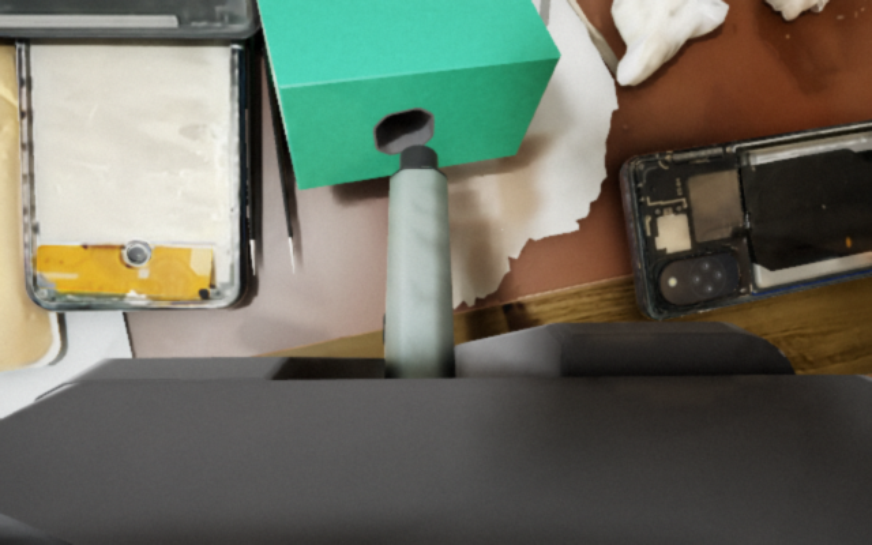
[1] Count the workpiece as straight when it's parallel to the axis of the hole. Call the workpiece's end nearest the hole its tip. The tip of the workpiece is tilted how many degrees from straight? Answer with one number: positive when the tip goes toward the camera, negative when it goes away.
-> -8.9°

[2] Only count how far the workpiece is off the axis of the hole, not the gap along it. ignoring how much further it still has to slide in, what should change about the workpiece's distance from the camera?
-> make it farther

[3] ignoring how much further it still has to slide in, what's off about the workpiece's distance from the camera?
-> it's too close

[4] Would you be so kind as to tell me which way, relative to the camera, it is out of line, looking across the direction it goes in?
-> Toward the camera

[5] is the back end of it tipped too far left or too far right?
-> left

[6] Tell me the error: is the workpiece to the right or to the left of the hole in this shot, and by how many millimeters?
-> To the right, 1.8 millimeters
